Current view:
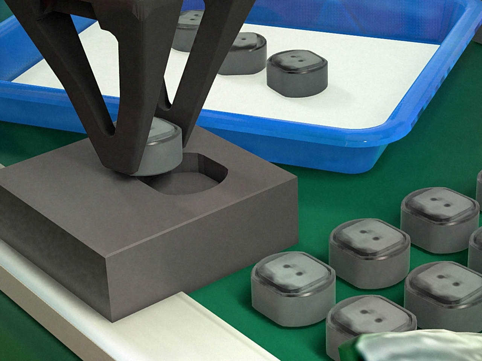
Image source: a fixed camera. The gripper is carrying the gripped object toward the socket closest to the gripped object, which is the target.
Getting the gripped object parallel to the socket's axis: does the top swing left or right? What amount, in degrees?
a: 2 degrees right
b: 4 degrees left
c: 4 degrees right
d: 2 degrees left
d
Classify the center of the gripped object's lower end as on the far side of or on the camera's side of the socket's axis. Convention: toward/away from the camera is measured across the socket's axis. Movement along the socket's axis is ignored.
far side
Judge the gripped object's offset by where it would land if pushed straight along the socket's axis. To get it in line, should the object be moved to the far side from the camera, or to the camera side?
To the camera side, 10 mm.
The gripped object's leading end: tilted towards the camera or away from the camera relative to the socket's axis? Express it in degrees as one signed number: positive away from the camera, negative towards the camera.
-3
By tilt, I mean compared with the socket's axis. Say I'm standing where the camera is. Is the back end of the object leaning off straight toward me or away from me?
Away
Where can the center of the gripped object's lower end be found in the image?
(144, 162)
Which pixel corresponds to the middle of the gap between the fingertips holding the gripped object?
(144, 157)
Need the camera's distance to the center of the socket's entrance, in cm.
44.0 cm
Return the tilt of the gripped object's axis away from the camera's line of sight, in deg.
67 degrees
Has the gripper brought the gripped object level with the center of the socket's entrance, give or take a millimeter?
yes
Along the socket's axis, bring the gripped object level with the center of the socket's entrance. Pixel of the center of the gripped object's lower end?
(144, 163)
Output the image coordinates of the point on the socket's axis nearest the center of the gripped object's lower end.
(181, 171)
